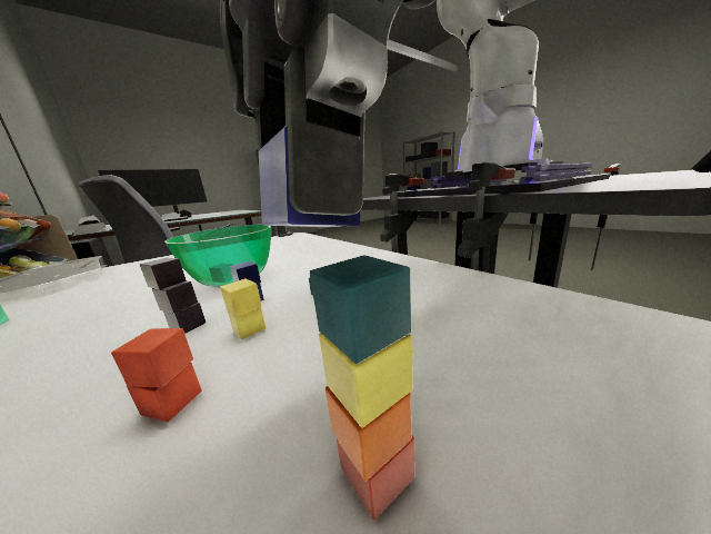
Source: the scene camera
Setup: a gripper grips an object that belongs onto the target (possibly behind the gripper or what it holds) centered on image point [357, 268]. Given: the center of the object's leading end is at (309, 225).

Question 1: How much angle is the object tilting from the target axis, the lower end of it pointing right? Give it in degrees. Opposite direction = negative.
-7
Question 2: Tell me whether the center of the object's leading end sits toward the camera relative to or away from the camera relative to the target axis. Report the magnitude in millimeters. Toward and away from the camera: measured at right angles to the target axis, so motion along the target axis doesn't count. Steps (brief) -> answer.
Lower end at (309, 225), target at (357, 268)
Gap along the axis ≈ 15.1 mm
Pushed straight on, it lands at (315, 266)
Its miss has a component of 6.4 px away from the camera
Scale that way ≈ 0.85 px/mm
Offset = 6.4 / 0.85 = 7.5 mm
=> away, 7.5 mm
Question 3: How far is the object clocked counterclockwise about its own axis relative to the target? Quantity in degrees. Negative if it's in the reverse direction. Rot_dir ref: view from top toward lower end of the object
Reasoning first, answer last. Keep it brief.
Across its lower end, its midline runs from (273, 224) to (340, 226)
Matched to the target, that would run from (272, 224) to (340, 226)
So it's rolled about 2° counterclockwise
=> 2
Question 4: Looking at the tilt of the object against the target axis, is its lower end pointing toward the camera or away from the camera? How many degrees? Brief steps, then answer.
If it were straight, the object would be seen about 83° from end-on
It's seen about 91° from end-on
Its top leans 91 - 83 = 8° away from the camera, so its lower end points toward the camera
=> toward, 8°
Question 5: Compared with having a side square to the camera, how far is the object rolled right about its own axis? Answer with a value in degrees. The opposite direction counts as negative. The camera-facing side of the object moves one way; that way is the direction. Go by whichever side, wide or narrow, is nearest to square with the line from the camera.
26
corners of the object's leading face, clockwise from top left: (261, 225), (288, 224), (361, 226), (323, 226)
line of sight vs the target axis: 72°
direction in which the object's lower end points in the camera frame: [-0.01, 0.99, 0.15]
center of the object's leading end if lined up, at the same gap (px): (353, 224)
